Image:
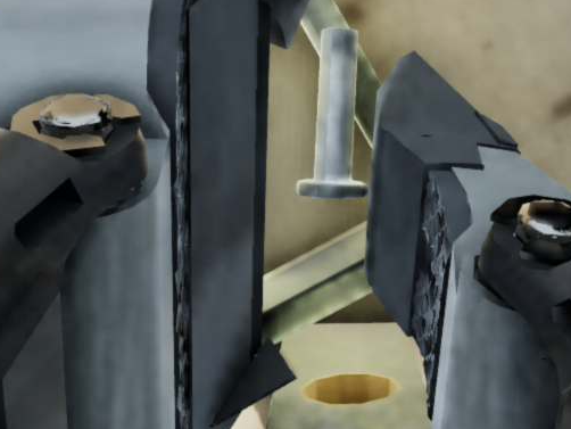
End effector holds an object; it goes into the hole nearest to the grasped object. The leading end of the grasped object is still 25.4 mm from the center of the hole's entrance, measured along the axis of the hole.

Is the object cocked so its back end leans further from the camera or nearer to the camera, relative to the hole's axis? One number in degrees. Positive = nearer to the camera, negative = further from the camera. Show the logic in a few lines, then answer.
If it were straight, the object would be seen about 84° from end-on
It's seen about 84° from end-on
Its back end leans 84 - 84 = 0°
Answer: 0
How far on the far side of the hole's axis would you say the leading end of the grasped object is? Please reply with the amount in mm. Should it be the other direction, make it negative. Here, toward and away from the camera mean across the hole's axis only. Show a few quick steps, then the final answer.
Leading end at (331, 195), hole at (350, 388)
Gap along the axis ≈ 25.4 mm
Pushed straight in, it lands at (334, 390)
Its miss has a component of 1.8 px nearer to the camera
Scale that way ≈ 2.47 px/mm
Offset = 1.8 / 2.47 = 0.7 mm
Answer: -0.7
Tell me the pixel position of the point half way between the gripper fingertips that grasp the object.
(334, 110)
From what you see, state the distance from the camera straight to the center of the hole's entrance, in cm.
12.6 cm
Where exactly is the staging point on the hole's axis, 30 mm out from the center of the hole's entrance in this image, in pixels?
(346, 160)
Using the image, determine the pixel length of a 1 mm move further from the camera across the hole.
2.5
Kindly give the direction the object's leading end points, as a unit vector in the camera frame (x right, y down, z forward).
[-0.05, 1.00, -0.07]
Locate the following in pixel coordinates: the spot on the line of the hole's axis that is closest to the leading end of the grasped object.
(347, 194)
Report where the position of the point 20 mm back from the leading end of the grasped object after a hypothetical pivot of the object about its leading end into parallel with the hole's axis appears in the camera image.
(329, 46)
